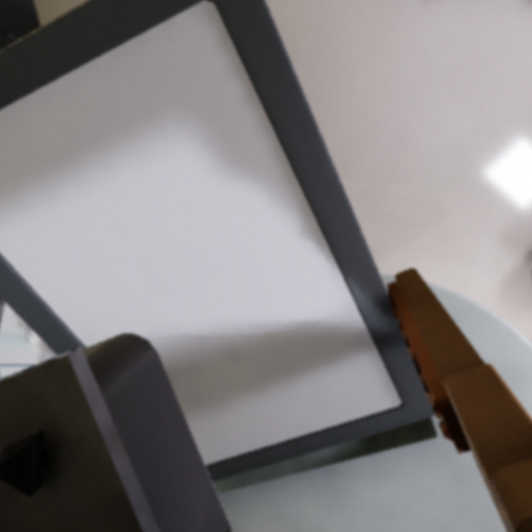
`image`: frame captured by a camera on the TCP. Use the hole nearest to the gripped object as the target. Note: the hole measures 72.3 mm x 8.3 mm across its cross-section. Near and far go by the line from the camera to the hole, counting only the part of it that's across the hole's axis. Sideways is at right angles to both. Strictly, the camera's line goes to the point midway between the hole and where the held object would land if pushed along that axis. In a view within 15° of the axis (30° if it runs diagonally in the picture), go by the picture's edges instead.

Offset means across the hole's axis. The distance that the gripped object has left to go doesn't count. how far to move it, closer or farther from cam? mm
farther, 2.4 mm
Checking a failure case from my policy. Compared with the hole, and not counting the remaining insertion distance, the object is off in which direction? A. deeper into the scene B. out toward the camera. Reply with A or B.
B
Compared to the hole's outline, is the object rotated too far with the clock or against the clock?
against
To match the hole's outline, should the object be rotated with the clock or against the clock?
with
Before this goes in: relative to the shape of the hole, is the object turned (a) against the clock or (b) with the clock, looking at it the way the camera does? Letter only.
a
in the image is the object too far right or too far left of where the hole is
too far right
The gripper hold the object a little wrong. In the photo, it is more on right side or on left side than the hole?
Right side
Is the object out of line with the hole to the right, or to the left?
right
